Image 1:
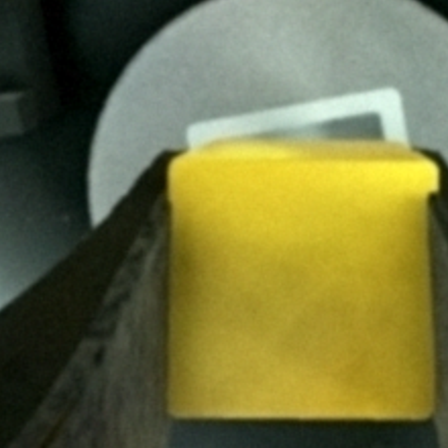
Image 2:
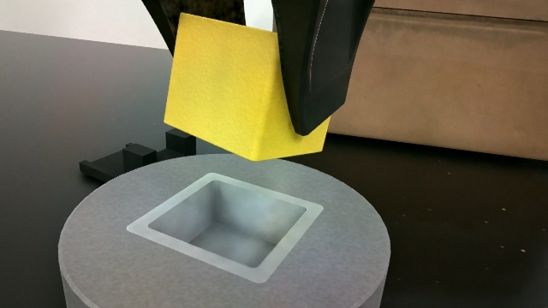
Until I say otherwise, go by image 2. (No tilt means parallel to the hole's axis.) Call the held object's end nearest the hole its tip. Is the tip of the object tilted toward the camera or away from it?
toward
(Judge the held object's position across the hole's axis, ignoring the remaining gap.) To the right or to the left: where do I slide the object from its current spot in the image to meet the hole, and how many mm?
To the left, 3 mm
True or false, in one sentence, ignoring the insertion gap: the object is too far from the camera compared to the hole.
True, it is too far from the camera.
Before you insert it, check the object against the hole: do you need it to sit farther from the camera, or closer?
Closer
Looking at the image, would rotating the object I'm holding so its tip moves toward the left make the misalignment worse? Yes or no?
Yes
